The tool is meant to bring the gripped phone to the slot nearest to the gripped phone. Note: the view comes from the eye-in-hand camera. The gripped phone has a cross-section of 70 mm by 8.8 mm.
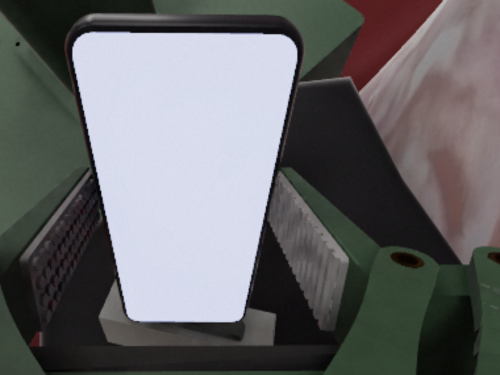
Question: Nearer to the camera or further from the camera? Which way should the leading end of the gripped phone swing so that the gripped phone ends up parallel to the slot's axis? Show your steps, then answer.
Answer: If it were straight, the gripped phone would be seen about 27° from end-on
It's seen about 30° from end-on
Its rear end leans 30 - 27 = 3° further from the camera, so its leading end points nearer to the camera
=> further
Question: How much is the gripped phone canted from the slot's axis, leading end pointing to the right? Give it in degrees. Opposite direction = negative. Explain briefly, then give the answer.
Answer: Leading end at x=185, y=317
50 mm back along its center line: x=185, y=265
If it were straight, that would be at x=184, y=269
The difference has a component of 0.5 px to the right
At about 2.03 px/mm, that's 0.5 / 2.03 = 0.2 mm
Its rear end leans asin(0.2 / 50) = 0° that way
=> 0
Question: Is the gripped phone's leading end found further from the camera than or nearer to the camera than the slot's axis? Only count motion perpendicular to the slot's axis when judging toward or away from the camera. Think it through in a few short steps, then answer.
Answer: Leading end at x=185, y=317, slot at x=184, y=317
Gap along the axis ≈ 8.3 mm
Pushed straight in, it lands at x=185, y=323
Its miss has a component of 6.3 px nearer to the camera
Scale that way ≈ 1.53 px/mm
Offset = 6.3 / 1.53 = 4.1 mm
=> nearer
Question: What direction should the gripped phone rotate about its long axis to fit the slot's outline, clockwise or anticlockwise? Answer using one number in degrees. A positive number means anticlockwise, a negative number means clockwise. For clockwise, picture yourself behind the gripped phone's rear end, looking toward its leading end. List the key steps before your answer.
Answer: Across its leading end, its midline runs from x=134, y=317 to x=236, y=317
Matched to the slot, that would run from x=136, y=306 to x=236, y=329
So it's rolled about 13° anticlockwise
=> -13
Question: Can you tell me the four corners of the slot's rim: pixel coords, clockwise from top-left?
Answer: x=130, y=295, x=246, y=321, x=243, y=342, x=122, y=314
